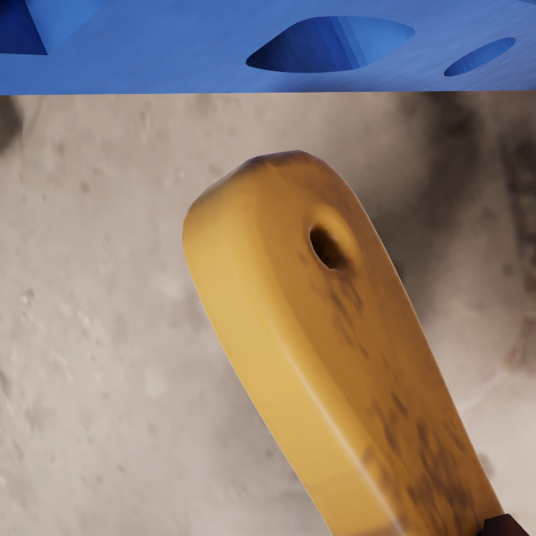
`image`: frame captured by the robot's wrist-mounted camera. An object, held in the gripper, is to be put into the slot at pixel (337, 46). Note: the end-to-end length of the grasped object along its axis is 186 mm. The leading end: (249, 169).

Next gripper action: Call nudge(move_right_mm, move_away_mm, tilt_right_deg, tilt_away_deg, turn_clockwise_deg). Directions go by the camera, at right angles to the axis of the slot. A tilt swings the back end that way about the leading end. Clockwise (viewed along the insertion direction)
nudge(21.5, 5.9, -3, 0, 0)
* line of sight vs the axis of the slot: 73 deg
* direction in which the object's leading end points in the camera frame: [-0.44, -0.89, 0.05]
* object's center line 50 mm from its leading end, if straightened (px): (375, 457)
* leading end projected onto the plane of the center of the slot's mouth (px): (213, 89)
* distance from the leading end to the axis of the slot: 22.3 mm
